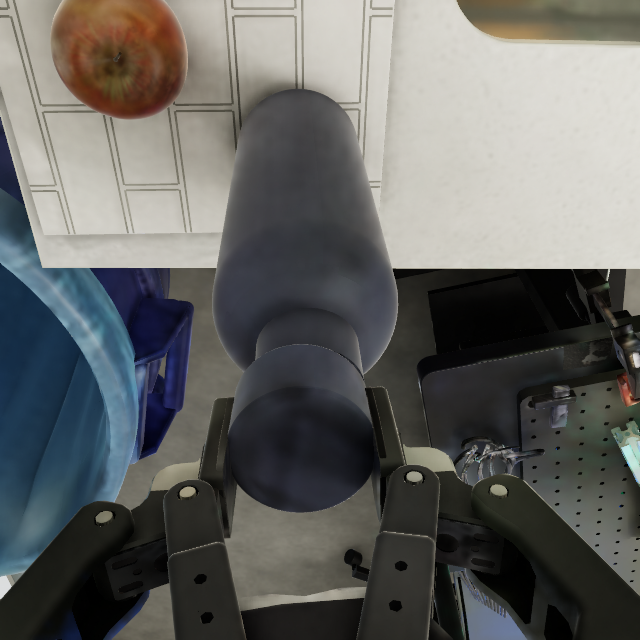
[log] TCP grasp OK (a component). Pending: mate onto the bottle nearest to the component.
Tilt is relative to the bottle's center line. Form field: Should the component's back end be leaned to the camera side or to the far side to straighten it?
The back end should be leaned 12.7° to the far side.
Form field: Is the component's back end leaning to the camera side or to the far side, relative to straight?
The back end leans 12.7° to the camera side.
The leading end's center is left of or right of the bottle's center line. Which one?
left
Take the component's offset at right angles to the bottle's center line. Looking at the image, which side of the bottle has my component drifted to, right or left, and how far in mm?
Left, 2.8 mm
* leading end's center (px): (301, 402)
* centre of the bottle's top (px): (309, 390)
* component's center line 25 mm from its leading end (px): (301, 449)
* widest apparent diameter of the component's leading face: 133 px
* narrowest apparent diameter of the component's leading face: 114 px
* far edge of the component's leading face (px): (303, 457)
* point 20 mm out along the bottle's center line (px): (311, 436)
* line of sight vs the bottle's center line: 43.2°
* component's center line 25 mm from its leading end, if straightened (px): (303, 464)
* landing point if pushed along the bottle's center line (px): (301, 389)
